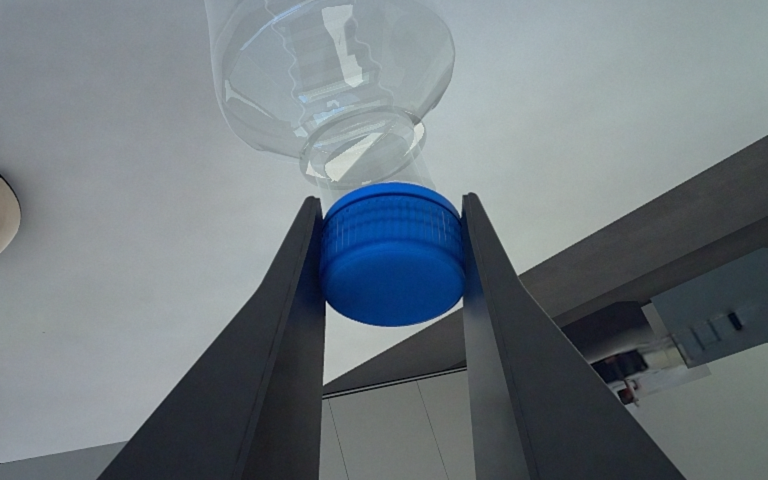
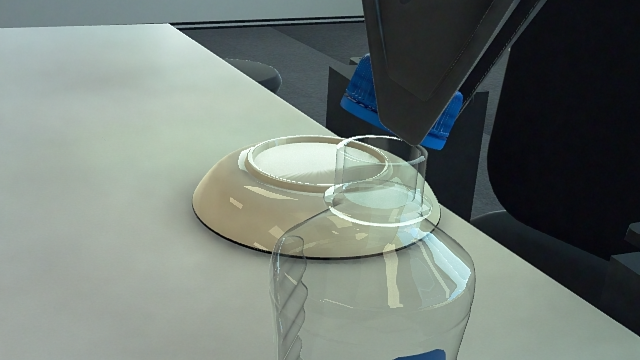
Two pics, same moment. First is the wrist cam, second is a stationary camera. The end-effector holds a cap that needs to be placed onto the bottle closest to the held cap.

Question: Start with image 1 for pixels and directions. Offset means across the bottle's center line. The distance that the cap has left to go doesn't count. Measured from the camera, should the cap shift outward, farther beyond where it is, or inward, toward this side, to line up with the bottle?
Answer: Outward
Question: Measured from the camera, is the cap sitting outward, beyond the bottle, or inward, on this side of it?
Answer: Inward
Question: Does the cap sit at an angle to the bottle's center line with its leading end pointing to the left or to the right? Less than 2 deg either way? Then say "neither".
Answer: right
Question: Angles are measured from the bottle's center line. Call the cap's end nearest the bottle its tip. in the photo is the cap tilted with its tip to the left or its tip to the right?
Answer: right
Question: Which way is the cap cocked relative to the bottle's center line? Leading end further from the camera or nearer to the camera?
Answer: further
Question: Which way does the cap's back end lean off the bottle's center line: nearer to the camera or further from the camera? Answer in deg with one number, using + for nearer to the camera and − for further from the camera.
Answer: 18
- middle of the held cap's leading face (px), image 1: [391, 232]
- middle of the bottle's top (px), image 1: [383, 208]
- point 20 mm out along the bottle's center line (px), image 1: [409, 284]
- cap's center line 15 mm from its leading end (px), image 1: [393, 286]
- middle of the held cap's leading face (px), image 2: [390, 126]
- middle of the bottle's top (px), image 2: [382, 149]
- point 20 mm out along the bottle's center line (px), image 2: [388, 82]
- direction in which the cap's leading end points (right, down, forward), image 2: [-0.39, 0.90, 0.21]
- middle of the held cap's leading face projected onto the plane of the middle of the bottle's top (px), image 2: [388, 150]
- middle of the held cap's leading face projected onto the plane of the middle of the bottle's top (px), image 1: [382, 205]
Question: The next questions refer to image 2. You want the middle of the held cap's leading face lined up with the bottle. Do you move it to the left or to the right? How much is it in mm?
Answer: left, 2 mm
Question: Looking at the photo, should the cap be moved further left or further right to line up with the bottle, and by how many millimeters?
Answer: Further left, 2 mm
